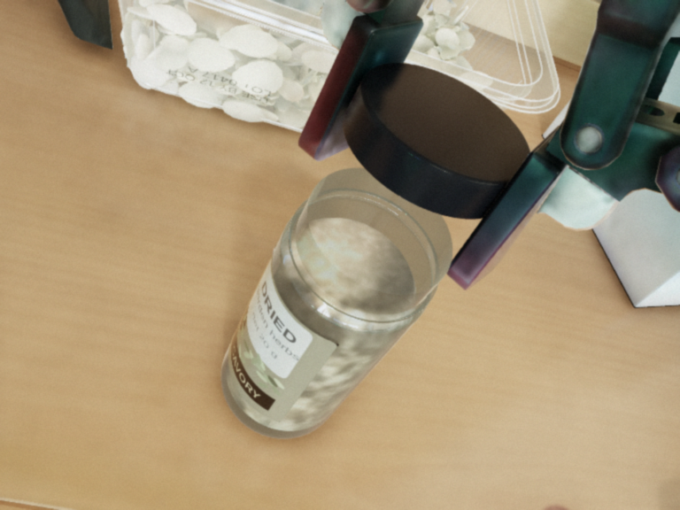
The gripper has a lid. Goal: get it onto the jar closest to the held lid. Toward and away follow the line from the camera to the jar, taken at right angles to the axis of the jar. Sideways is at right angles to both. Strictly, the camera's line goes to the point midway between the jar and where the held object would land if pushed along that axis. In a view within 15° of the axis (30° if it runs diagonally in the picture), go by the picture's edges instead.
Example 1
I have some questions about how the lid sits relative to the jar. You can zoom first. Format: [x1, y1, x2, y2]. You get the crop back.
[260, 0, 620, 360]
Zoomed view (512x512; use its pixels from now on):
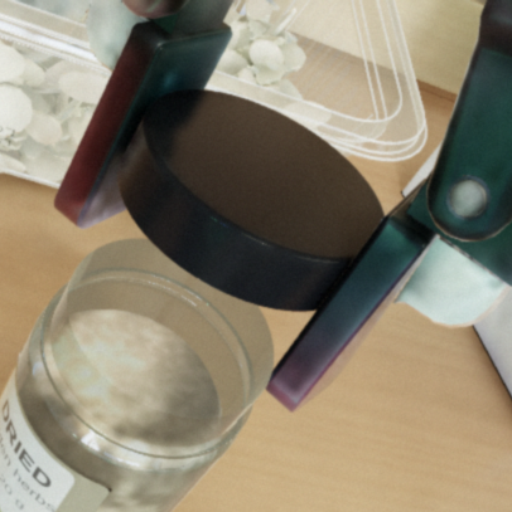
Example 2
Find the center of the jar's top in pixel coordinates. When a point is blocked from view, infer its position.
(173, 322)
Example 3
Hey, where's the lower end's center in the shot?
(237, 219)
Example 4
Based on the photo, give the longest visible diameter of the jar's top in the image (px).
224
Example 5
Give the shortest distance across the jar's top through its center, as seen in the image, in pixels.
158
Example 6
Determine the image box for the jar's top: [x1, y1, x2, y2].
[66, 239, 274, 417]
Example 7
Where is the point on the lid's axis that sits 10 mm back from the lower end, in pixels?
(266, 171)
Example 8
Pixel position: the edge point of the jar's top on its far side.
(214, 260)
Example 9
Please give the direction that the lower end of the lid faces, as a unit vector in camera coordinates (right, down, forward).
[-0.37, 0.66, 0.65]
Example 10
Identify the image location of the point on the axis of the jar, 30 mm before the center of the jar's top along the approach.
(260, 190)
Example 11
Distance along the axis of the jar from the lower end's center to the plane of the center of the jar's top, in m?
0.0088 m
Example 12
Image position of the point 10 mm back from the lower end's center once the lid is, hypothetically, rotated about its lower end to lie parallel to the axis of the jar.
(265, 176)
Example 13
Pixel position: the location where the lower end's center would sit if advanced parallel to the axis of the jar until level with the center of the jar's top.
(215, 254)
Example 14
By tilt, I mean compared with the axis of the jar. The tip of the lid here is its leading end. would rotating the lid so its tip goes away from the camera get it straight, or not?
yes
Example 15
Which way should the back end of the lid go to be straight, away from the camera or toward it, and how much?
Toward the camera, 8 degrees.
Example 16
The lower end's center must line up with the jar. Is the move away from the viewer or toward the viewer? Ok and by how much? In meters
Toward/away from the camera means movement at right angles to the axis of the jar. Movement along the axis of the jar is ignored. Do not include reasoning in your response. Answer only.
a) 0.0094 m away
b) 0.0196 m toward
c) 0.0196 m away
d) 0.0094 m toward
b
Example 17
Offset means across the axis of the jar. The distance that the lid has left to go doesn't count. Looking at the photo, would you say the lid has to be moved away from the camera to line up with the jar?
No
